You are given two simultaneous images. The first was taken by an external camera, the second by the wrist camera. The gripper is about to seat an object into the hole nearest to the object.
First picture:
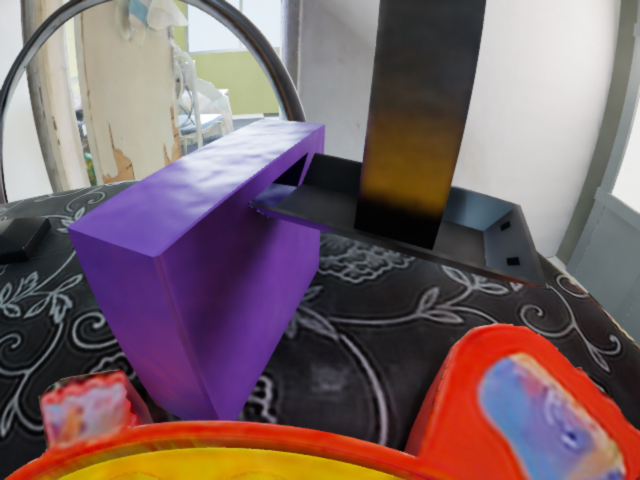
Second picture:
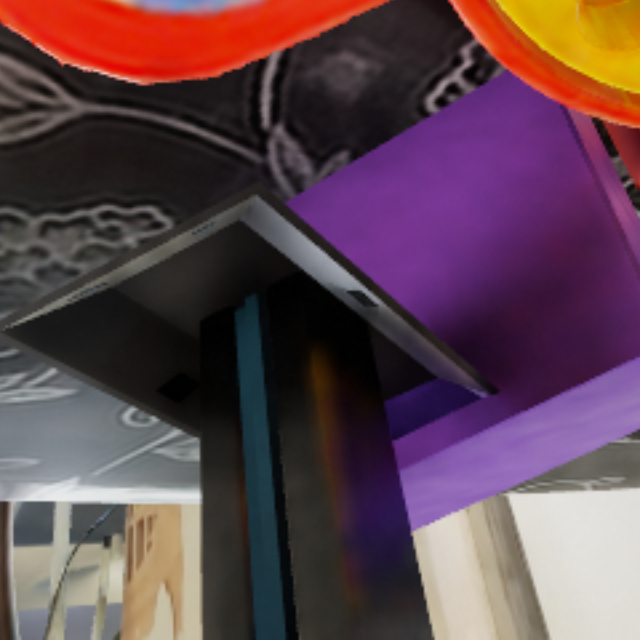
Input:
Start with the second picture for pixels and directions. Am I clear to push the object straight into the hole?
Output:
Not yet. Tilt the object's tail end 4.5° toward the bottom of the picture, pivoting on its leading end. Move the object 0.0016 m away from the viewer. Then slide it straight in.
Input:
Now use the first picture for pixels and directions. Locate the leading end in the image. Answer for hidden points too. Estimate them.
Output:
(287, 186)
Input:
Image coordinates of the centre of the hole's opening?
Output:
(283, 187)
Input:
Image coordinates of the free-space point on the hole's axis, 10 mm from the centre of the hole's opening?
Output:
(317, 192)
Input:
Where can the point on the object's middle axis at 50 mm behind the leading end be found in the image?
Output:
(467, 233)
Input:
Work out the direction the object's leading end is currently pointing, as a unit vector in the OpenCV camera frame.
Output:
[-0.93, -0.27, 0.27]
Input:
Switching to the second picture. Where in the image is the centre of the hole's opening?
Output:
(387, 417)
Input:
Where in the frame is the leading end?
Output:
(389, 417)
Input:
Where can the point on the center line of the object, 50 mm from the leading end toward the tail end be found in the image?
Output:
(204, 292)
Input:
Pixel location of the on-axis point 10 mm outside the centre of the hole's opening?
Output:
(354, 401)
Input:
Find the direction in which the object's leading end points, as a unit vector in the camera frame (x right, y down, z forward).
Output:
[0.46, 0.56, 0.69]
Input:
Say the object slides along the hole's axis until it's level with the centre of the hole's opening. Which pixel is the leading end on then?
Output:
(394, 419)
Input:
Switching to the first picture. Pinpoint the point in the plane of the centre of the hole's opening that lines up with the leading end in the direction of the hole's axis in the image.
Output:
(282, 185)
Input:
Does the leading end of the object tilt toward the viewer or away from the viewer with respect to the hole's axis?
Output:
away
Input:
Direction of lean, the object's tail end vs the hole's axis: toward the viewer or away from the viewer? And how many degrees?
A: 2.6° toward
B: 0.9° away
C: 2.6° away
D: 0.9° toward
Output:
A
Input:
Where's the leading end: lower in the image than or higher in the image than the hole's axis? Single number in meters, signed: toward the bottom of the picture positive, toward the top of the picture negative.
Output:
-0.0003
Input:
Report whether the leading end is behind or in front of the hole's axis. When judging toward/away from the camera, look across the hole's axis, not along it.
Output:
in front
